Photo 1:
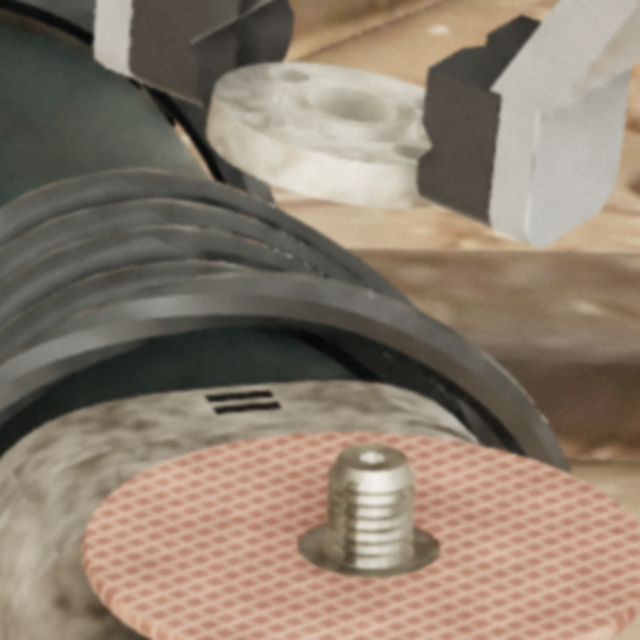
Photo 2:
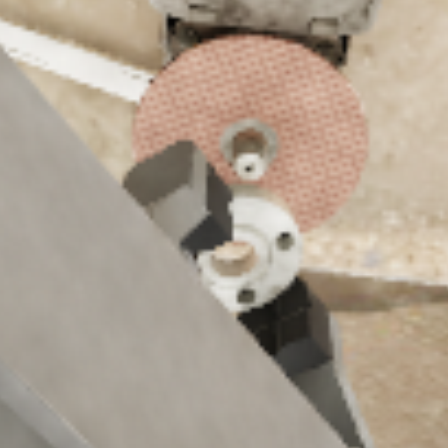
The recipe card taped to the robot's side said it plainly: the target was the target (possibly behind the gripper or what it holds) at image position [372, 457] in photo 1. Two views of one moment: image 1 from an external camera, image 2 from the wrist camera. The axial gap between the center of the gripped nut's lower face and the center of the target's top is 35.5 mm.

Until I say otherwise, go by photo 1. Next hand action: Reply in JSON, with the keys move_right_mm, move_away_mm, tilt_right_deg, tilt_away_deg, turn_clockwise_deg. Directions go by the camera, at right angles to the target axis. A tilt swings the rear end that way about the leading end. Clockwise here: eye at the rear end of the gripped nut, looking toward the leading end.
{"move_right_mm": 4.7, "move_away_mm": -0.6, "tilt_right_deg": -8, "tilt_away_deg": -1, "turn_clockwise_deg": 0}
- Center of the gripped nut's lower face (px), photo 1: (341, 155)
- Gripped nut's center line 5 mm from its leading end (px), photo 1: (349, 112)
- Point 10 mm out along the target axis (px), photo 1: (376, 374)
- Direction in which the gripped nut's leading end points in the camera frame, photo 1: [-0.18, 0.92, 0.36]
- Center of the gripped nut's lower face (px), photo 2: (230, 241)
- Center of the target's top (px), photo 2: (249, 166)
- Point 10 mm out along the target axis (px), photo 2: (249, 187)
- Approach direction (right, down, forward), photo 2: [0.03, -0.33, 0.94]
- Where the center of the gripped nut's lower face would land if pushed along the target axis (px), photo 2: (233, 158)
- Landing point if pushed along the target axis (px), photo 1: (330, 453)
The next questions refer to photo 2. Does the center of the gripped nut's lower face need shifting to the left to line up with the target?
No
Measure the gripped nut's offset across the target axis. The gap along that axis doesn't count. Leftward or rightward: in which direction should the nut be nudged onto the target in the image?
Rightward
